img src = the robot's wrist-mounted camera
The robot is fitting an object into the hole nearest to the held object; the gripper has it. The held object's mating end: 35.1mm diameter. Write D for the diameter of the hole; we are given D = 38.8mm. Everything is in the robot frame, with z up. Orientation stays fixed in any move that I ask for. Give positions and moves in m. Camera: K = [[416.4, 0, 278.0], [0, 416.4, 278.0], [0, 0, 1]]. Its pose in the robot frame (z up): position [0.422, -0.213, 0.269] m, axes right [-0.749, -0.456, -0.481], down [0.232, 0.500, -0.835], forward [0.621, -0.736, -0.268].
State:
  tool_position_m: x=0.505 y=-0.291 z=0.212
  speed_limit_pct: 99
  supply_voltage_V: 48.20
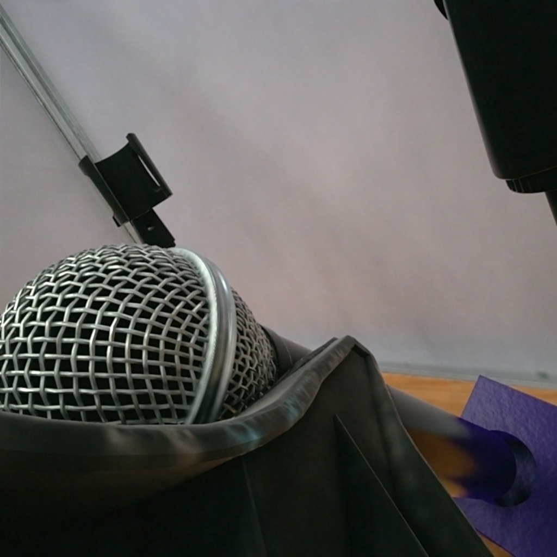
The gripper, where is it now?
x=0.505 y=-0.291 z=0.212
